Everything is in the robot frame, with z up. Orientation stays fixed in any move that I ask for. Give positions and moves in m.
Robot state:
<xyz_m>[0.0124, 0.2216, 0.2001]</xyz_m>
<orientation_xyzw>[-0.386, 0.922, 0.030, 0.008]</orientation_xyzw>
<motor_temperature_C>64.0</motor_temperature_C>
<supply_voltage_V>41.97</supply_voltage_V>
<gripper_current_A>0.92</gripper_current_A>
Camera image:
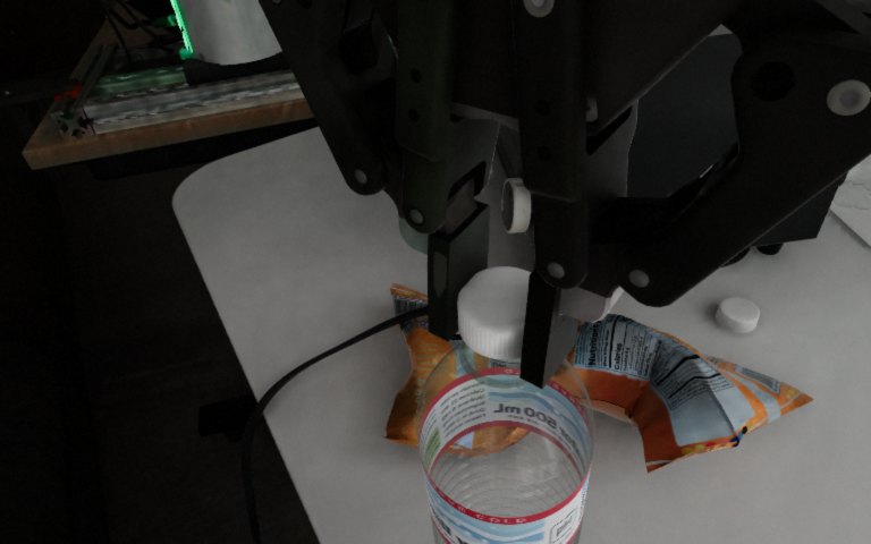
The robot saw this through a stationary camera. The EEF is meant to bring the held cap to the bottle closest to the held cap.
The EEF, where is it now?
[0.0124, 0.2216, 0.2001]

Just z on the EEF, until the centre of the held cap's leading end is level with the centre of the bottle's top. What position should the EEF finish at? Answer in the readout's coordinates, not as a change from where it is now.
[0.0124, 0.2216, 0.1876]
